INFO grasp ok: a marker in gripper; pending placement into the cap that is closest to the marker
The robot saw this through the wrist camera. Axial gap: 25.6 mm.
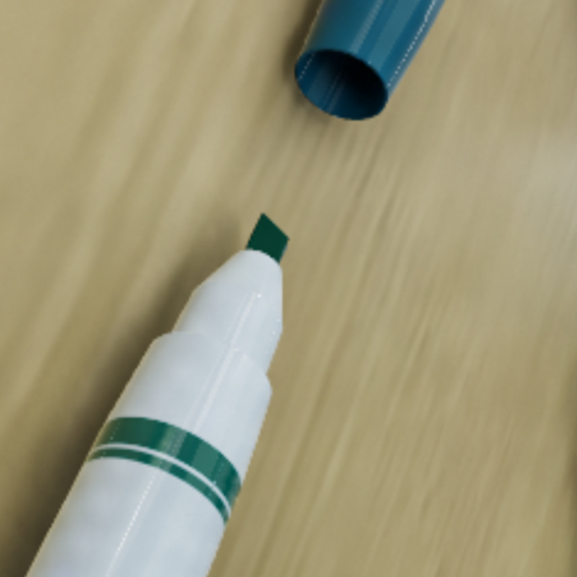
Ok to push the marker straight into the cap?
No. Swing the marker's back end 5° away from the viewer, pivoting on its leading end. Then slide it straight in.
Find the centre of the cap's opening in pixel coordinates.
[340, 85]
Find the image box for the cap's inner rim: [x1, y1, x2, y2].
[297, 50, 384, 118]
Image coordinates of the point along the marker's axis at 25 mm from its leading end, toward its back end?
[201, 373]
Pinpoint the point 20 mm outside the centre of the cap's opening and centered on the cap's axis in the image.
[286, 191]
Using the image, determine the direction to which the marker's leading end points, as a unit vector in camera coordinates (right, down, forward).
[0.35, -0.76, 0.55]
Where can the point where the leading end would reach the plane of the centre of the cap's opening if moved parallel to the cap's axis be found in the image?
[340, 82]
